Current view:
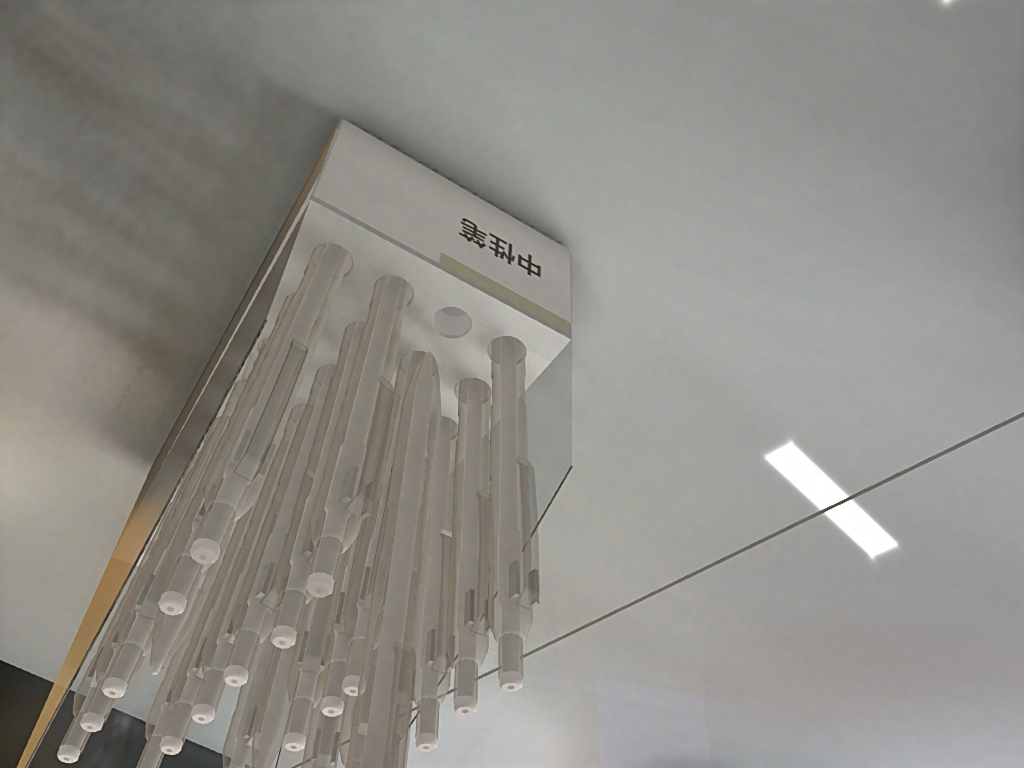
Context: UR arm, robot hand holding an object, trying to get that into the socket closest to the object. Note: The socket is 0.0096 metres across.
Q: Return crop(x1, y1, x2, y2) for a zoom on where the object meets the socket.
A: crop(320, 230, 530, 440)
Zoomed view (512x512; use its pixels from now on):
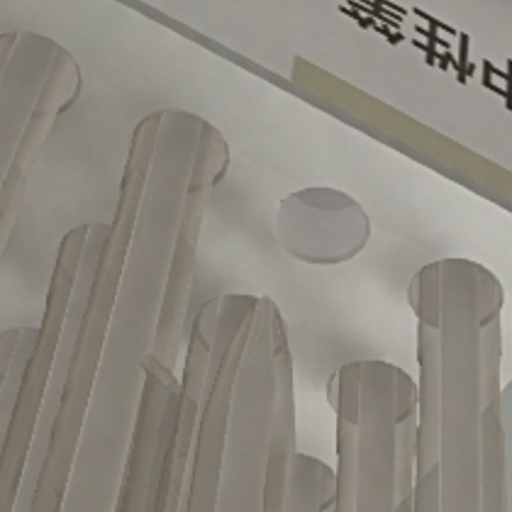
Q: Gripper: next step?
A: Move the object 4.5 mm right and 3.3 mm farther from the camera. Then push it straight in.
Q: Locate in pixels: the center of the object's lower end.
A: (265, 296)
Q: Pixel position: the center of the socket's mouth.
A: (320, 226)
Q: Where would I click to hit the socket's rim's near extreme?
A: (326, 190)
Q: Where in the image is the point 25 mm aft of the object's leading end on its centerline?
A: (243, 471)
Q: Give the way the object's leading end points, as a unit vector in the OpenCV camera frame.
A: [0.01, -0.67, 0.75]
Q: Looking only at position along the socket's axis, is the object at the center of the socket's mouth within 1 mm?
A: no
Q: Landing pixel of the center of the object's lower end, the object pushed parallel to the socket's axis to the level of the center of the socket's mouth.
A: (282, 195)
